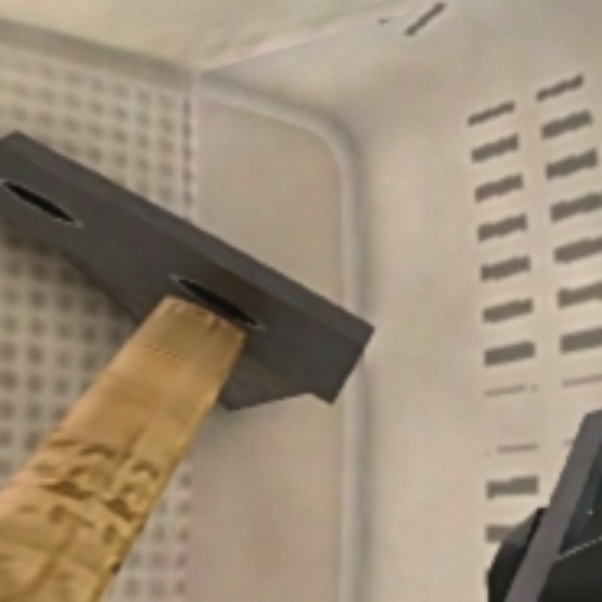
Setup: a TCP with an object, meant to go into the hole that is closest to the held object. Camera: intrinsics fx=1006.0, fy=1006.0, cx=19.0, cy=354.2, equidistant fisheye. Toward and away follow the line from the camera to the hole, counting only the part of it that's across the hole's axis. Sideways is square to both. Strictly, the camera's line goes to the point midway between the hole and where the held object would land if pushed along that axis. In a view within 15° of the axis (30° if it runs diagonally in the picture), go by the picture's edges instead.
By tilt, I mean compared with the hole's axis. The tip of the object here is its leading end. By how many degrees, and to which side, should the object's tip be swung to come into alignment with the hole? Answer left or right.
3 degrees, right
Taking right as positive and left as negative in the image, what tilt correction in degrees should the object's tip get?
3°
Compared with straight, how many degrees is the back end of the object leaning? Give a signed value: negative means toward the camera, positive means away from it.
-11°
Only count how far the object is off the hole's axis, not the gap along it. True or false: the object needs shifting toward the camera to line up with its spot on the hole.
True
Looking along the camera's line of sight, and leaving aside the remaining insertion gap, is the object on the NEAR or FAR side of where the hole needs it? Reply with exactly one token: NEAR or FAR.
FAR
